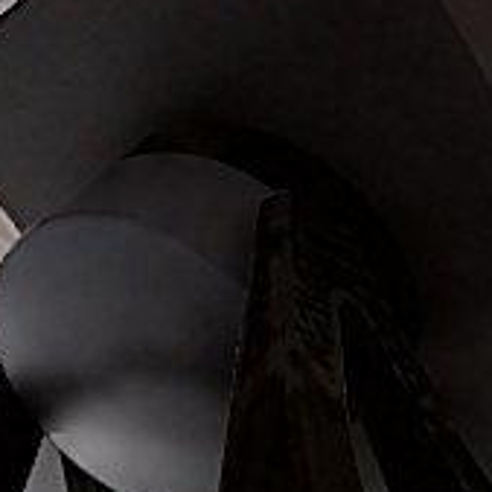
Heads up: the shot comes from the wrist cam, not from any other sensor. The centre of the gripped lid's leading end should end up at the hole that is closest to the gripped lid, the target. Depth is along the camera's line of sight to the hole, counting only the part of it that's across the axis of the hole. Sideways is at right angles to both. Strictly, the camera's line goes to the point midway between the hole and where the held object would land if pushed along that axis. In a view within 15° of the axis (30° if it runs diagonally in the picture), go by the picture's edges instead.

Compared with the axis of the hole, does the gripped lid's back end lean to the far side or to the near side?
Near side
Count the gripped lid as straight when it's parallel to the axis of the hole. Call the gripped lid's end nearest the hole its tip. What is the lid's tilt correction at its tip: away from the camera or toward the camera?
The tip needs 4° toward the camera.
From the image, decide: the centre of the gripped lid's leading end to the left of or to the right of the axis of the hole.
Left
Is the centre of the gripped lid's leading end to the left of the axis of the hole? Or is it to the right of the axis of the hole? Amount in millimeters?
Left, 3 mm
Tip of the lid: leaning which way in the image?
Left
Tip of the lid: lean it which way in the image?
Right
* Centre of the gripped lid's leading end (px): [199, 304]
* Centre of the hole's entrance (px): [244, 285]
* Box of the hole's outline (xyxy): [96, 122, 418, 429]
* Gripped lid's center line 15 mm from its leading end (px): [150, 363]
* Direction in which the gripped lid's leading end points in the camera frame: [0.42, -0.42, 0.81]
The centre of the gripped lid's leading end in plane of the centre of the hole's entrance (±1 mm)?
No
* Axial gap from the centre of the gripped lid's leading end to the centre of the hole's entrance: 8 mm
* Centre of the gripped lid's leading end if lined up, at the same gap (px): [219, 315]
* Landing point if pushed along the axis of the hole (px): [224, 274]
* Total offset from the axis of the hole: 3 mm
